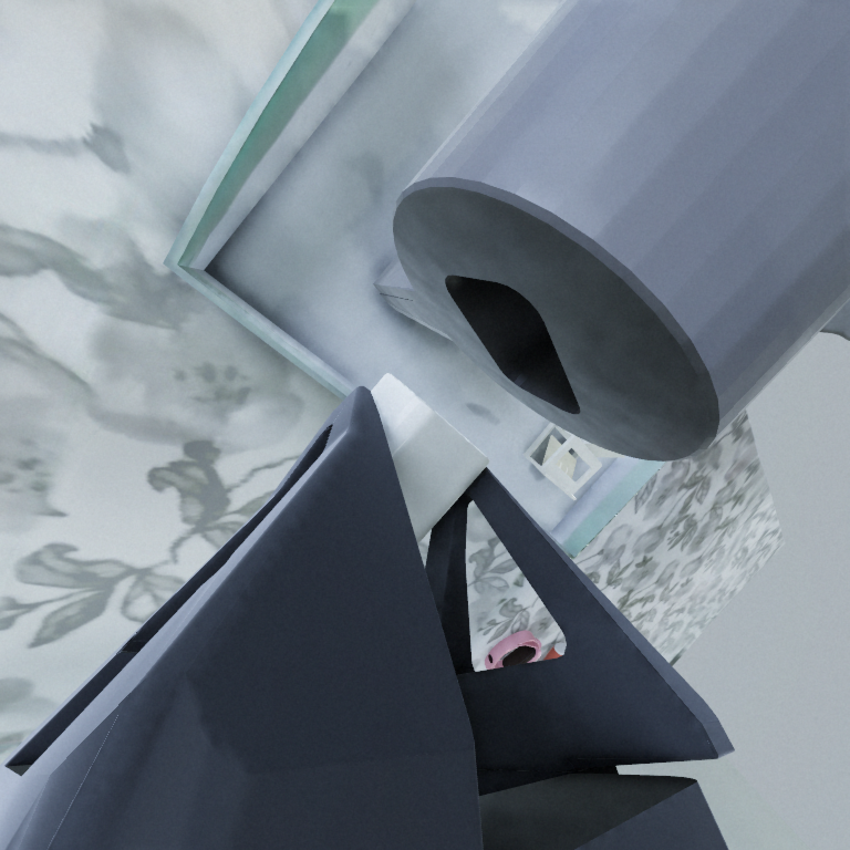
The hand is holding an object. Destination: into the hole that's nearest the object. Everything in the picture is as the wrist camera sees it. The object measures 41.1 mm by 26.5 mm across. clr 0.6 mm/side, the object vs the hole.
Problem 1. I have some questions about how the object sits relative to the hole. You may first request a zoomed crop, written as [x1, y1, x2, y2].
[310, 190, 640, 520]
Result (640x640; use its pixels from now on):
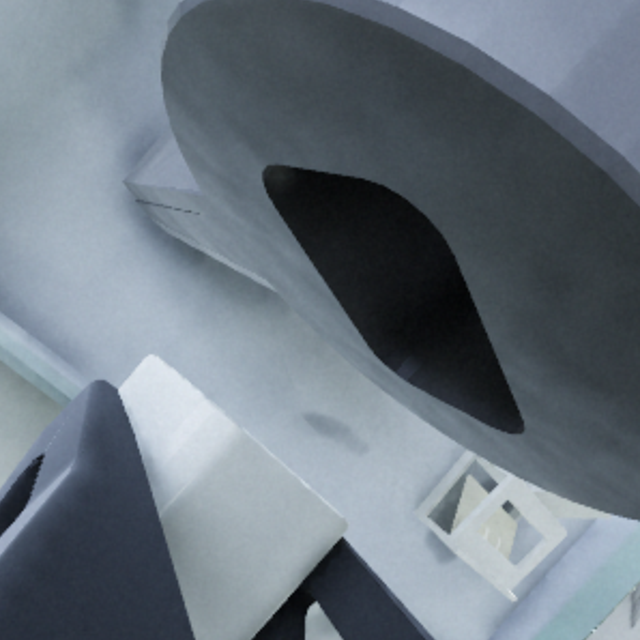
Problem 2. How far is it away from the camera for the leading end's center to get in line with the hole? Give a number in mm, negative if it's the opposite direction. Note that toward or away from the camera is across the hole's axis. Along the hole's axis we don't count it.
-23
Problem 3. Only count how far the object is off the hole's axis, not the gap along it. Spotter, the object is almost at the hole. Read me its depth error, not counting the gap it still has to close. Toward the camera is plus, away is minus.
-23 mm
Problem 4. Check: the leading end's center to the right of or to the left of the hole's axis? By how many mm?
Left, 3 mm
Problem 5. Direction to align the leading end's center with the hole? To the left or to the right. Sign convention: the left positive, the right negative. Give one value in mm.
-3
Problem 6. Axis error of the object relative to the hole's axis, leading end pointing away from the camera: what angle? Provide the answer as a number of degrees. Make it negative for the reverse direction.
0
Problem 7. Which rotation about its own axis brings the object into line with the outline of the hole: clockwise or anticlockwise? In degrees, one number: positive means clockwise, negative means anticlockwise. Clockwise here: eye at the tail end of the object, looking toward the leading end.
3
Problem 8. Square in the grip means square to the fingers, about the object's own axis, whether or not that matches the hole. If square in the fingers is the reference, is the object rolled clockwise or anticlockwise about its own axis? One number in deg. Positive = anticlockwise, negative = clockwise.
-9
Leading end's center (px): [255, 440]
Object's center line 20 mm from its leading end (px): [175, 533]
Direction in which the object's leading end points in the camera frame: [0.65, -0.76, -0.04]
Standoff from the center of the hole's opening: 23 mm
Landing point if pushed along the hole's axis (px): [349, 335]
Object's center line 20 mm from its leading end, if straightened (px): [174, 532]
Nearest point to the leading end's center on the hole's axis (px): [272, 454]
